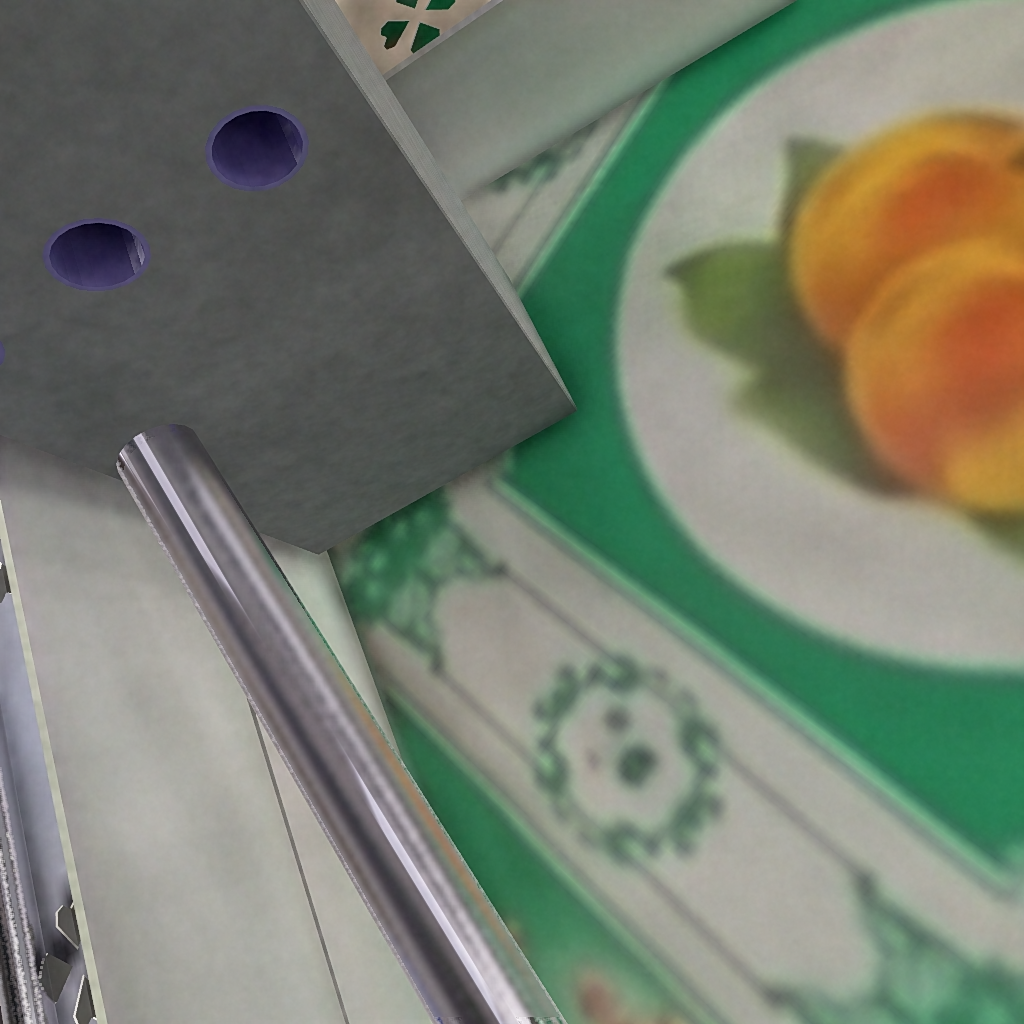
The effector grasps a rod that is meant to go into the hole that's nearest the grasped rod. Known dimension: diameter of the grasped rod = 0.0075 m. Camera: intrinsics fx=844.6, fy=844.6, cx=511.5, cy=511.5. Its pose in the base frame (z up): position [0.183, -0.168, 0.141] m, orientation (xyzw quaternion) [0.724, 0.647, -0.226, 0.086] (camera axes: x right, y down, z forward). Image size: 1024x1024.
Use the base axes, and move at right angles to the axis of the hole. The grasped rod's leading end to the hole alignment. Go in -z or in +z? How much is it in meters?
0.0000 m
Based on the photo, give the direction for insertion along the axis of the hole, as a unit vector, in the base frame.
[-0.93, -0.37, 0.00]
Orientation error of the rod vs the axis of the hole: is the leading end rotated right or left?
left
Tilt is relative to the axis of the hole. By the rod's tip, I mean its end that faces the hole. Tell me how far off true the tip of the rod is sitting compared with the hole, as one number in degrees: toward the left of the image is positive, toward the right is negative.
11°
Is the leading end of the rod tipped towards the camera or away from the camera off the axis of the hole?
away
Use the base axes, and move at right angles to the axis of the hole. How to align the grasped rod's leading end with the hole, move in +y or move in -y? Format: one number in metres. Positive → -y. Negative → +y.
0.0003
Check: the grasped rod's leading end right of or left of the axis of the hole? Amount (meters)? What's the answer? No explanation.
right, 0.0002 m
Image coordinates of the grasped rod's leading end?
(158, 453)
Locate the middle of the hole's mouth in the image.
(98, 256)
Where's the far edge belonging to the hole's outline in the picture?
(107, 286)
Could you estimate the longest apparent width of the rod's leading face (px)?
86 px
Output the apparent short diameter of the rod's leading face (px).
50 px
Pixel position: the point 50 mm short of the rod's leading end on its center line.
(460, 957)
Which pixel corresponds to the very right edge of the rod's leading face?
(198, 438)
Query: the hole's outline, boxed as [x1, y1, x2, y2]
[50, 223, 144, 286]
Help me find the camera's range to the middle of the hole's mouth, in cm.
10.0 cm
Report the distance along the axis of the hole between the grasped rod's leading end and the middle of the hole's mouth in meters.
0.0246 m
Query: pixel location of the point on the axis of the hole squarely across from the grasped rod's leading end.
(156, 455)
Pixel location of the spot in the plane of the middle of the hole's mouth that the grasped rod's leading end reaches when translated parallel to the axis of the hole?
(99, 254)
